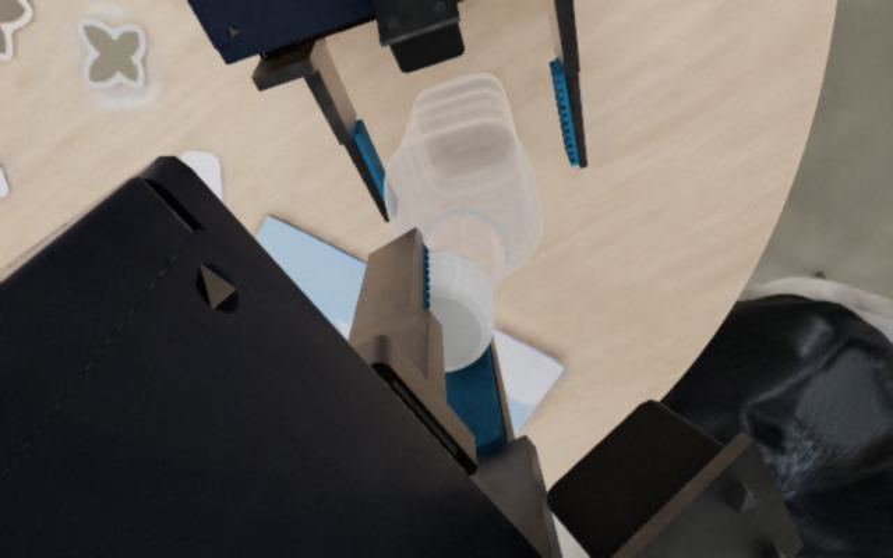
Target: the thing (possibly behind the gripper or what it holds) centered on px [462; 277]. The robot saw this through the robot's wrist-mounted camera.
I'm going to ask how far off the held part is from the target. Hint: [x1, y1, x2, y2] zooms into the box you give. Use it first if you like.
[330, 170, 560, 400]
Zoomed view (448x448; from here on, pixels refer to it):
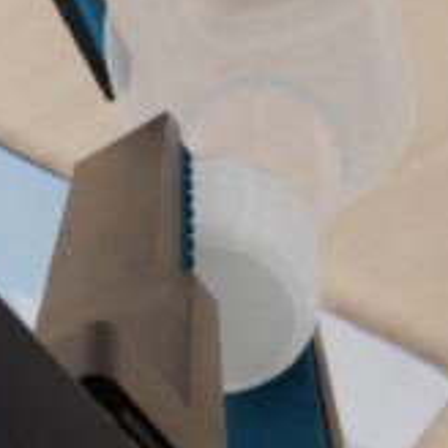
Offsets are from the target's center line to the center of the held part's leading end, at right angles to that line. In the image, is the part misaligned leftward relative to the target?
Yes
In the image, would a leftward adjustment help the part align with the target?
No
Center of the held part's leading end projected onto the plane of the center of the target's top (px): [214, 220]
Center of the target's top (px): [257, 208]
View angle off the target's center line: 28°
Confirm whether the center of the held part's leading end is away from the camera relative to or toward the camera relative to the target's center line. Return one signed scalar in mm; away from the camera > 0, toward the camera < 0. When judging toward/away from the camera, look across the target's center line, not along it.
3
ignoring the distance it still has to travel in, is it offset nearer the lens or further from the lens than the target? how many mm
further from the lens, 3 mm
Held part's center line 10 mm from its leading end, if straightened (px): [210, 264]
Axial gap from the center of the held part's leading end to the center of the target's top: 4 mm
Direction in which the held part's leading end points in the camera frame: [0.05, -0.55, 0.83]
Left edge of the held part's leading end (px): [115, 227]
